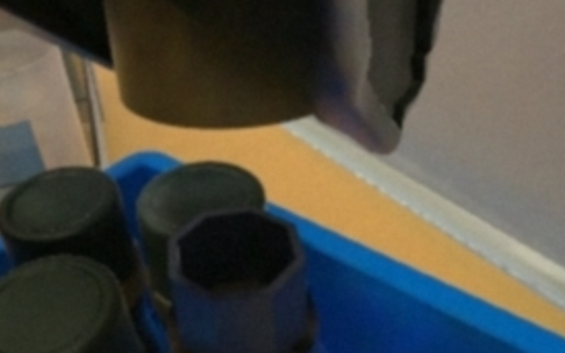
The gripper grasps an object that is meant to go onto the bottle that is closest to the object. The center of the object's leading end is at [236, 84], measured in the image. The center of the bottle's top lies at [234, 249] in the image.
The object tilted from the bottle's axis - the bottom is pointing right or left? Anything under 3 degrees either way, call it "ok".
ok
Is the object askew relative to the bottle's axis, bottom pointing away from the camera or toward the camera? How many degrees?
Toward, 6.9 degrees
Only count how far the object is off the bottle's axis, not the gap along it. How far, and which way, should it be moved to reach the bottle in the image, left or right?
2.3 mm left
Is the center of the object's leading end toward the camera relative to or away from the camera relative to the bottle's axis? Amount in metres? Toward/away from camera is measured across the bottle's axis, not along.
Toward, 0.0014 m
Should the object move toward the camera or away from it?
away
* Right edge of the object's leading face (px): [354, 74]
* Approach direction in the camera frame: [0.11, 0.79, 0.61]
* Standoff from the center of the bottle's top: 0.0270 m
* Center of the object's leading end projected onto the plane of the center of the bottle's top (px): [250, 254]
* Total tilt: 7.1 degrees
